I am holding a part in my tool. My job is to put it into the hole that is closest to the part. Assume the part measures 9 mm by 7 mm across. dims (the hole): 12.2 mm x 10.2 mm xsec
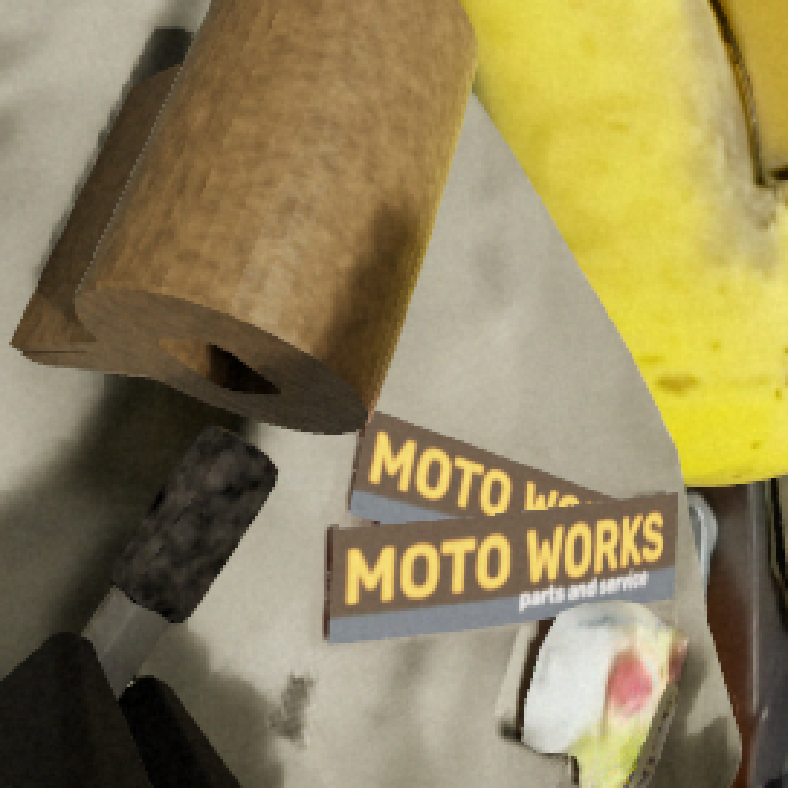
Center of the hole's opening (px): (219, 367)
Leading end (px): (246, 442)
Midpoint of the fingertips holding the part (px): (78, 687)
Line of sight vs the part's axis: 83.1°
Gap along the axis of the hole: 6 mm
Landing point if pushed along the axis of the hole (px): (266, 393)
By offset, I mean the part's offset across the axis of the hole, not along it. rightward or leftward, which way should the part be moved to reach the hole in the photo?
leftward
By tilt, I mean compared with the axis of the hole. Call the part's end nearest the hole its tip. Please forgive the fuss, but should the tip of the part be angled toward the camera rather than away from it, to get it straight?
No
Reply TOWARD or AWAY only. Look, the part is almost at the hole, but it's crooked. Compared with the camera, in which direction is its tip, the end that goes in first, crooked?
TOWARD
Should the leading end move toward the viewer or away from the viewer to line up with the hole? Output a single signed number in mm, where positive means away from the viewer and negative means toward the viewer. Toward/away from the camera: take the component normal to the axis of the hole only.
-2
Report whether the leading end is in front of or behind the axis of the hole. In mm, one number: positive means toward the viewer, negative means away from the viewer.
-2
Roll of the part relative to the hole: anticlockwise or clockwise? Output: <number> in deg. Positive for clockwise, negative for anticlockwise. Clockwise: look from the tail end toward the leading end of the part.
1.0
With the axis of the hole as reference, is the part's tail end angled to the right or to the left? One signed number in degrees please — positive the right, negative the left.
-9.7
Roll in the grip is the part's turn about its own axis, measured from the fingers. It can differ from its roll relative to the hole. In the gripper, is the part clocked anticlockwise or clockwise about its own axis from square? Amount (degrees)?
13.6° clockwise
